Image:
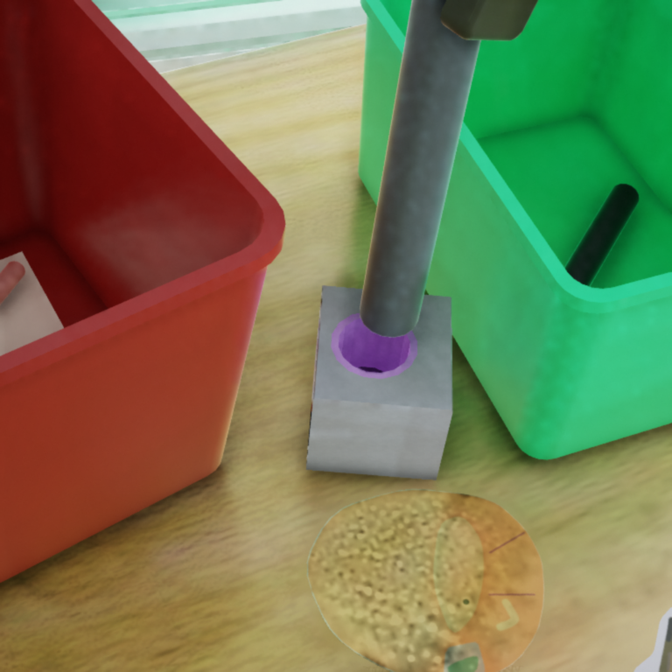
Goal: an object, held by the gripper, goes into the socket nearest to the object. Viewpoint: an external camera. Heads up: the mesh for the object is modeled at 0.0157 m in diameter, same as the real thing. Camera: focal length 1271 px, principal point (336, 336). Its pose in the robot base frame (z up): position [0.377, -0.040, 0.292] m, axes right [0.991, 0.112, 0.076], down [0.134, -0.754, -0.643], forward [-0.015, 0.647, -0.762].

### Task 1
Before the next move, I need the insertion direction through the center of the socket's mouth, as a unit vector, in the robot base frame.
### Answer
[0.00, 0.00, -1.00]
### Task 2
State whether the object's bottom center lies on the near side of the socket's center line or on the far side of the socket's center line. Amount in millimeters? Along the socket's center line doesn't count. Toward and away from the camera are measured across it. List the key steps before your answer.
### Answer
Bottom at (388, 318), socket at (374, 344)
Gap along the axis ≈ 8.2 mm
Pushed straight in, it lands at (384, 337)
Its miss has a component of 8.1 px to the far side
Scale that way ≈ 2.81 px/mm
Offset = 8.1 / 2.81 = 2.9 mm
=> Far side, 2.9 mm
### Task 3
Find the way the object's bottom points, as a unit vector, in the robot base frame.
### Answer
[-0.02, -0.01, -1.00]
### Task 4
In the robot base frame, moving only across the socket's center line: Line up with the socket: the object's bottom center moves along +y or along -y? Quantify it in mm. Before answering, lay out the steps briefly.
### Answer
Move right ≈ -2.5 mm, along [1.00, -0.03, 0.00]
Move to the far side ≈ -2.9 mm, along [0.03, 1.00, 0.00]
y: -2.5 × -0.03 + -2.9 × 1.0 = -2.8 mm
=> -y, 2.8 mm
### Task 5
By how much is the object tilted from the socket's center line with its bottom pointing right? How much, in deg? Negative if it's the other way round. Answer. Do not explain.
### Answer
-1
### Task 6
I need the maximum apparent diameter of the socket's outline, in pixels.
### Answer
72 px
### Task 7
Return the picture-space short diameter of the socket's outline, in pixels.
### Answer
55 px
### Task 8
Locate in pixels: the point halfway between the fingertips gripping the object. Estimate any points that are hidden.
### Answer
(447, 10)
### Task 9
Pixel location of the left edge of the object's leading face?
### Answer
(358, 312)
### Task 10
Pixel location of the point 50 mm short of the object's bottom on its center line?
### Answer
(415, 179)
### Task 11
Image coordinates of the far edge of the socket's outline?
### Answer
(378, 317)
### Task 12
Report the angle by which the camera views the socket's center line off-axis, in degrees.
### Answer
40 degrees
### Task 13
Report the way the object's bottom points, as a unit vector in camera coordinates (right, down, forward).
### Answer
[-0.10, 0.65, 0.75]
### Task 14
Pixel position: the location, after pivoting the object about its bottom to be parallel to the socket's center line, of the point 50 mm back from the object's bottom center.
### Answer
(410, 180)
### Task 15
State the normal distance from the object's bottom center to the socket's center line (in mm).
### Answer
3.8 mm
